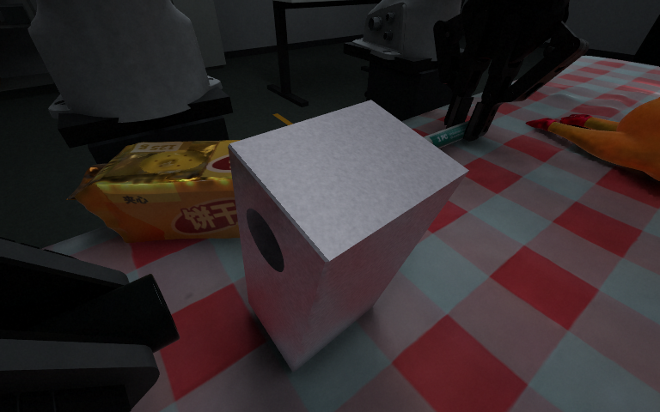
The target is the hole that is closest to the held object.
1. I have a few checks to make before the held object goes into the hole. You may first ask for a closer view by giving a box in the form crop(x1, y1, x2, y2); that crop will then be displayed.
crop(80, 152, 340, 412)
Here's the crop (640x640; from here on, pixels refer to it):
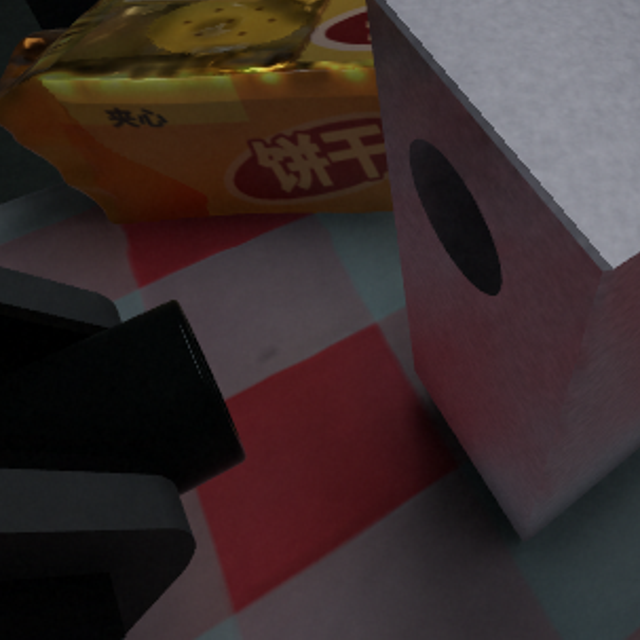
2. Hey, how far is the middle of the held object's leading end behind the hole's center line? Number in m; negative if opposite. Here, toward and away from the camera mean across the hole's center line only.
0.001
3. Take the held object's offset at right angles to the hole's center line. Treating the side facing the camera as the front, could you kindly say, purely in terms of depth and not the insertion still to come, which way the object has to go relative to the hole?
Toward the front
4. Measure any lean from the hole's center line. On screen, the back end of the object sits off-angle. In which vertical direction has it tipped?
Up
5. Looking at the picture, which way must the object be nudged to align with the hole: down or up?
Up
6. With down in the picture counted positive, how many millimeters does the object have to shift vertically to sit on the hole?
-3 mm
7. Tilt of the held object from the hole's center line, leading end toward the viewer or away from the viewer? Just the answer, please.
Away
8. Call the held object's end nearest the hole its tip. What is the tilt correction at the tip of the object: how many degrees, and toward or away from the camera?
2.0° toward the camera
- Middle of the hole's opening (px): [453, 218]
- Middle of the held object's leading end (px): [212, 377]
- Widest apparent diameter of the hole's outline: 175 px
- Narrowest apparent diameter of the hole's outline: 50 px
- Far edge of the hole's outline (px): [434, 230]
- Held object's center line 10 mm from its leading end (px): [85, 440]
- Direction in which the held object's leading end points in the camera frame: [0.77, -0.35, 0.53]
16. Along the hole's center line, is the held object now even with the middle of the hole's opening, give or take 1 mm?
No
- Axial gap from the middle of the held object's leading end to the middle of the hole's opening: 0.026 m
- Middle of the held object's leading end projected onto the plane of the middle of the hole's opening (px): [461, 241]
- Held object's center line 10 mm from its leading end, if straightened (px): [89, 445]
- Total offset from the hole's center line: 0.003 m
